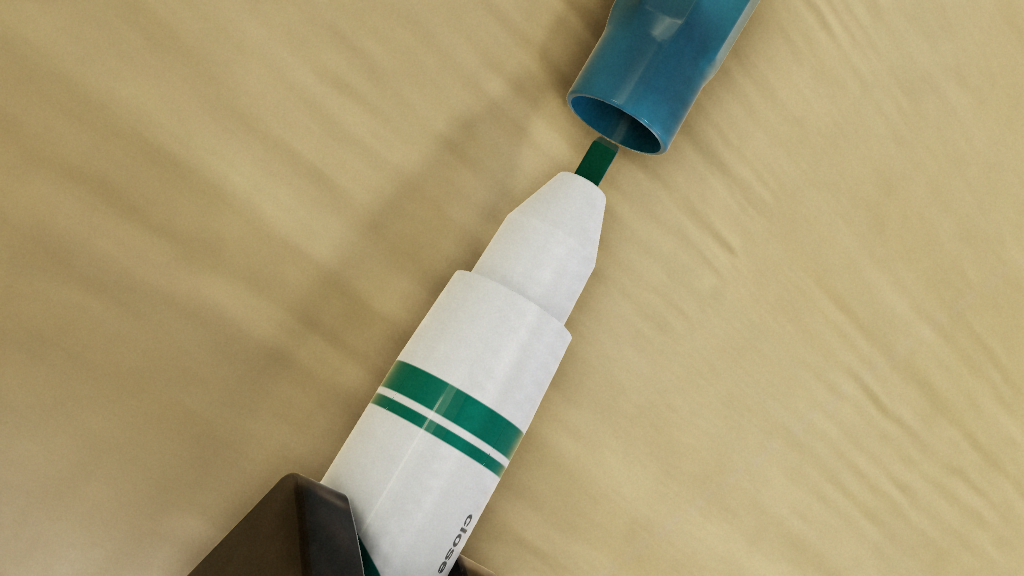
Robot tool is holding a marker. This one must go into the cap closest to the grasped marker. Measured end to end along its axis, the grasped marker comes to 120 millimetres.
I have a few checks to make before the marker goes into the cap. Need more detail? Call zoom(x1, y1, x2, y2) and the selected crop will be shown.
zoom(460, 20, 780, 340)
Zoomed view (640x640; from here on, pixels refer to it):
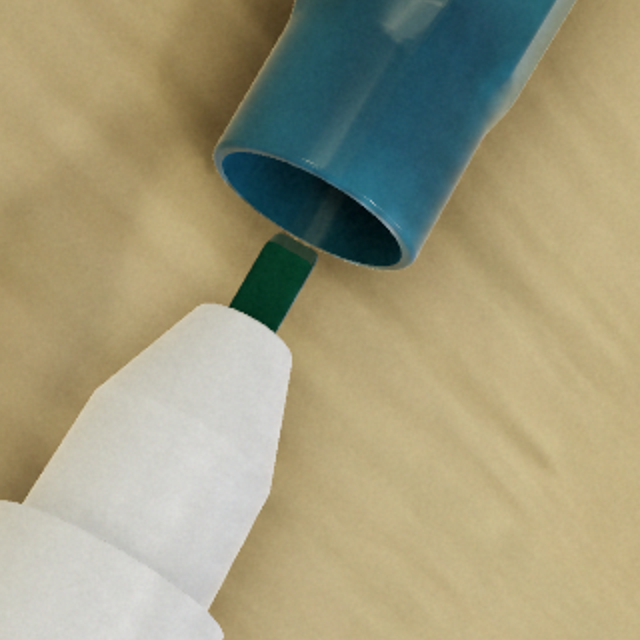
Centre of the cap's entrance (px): (311, 210)
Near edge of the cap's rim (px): (327, 182)
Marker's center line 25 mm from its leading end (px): (101, 582)
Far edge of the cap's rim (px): (296, 236)
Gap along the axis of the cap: 3.4 mm
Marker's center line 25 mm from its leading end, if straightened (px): (101, 587)
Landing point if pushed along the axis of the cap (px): (329, 188)
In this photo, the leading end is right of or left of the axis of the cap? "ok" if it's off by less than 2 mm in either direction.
ok
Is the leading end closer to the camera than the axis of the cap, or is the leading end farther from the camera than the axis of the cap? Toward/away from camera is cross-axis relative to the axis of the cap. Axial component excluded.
Closer
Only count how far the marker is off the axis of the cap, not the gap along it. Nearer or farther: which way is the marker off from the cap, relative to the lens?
Nearer
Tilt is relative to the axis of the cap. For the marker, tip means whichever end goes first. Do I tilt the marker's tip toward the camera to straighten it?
Yes.
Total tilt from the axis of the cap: 4°
